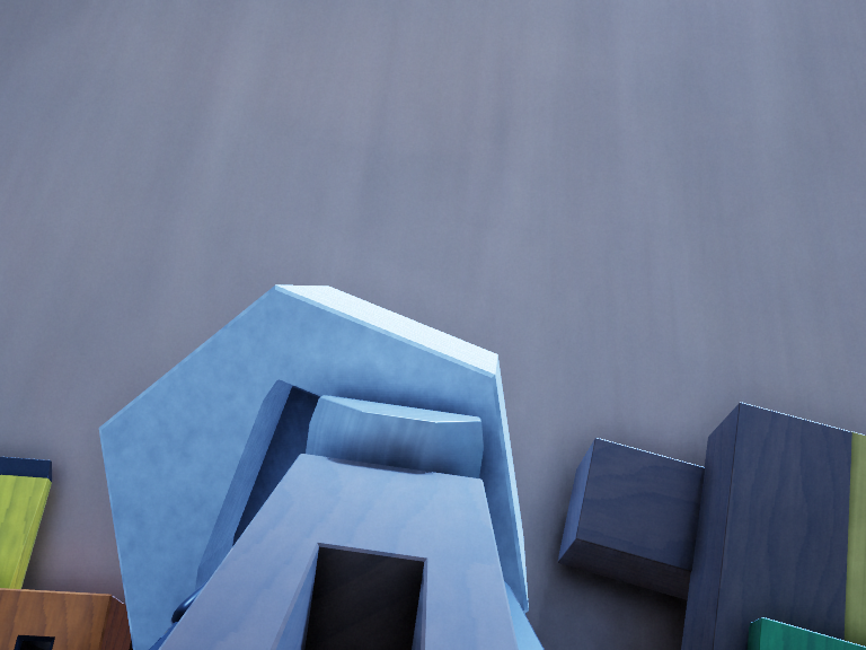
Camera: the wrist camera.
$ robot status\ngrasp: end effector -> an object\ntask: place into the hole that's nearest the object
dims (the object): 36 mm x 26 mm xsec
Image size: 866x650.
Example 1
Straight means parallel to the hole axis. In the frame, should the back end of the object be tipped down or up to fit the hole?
up
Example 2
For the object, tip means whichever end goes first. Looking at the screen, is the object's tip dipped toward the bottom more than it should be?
No
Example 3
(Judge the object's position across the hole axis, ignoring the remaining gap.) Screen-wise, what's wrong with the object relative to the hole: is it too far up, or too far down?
It's too far up on the screen.
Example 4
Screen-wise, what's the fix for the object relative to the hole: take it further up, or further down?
Take it further down on the screen.
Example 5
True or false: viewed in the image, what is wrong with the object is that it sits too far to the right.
True
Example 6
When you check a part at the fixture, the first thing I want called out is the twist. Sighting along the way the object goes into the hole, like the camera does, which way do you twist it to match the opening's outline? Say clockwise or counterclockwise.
clockwise
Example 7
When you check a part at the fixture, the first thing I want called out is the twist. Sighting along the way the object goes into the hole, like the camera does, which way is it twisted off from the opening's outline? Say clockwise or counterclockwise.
counterclockwise
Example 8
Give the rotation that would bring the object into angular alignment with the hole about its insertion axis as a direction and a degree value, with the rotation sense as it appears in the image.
clockwise 13.5 deg
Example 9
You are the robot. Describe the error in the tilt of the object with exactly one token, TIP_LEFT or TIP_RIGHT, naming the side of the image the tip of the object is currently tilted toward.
TIP_LEFT
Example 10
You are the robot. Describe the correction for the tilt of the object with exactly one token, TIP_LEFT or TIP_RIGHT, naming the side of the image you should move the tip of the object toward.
TIP_RIGHT
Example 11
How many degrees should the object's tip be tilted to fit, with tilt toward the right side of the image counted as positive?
4.6°
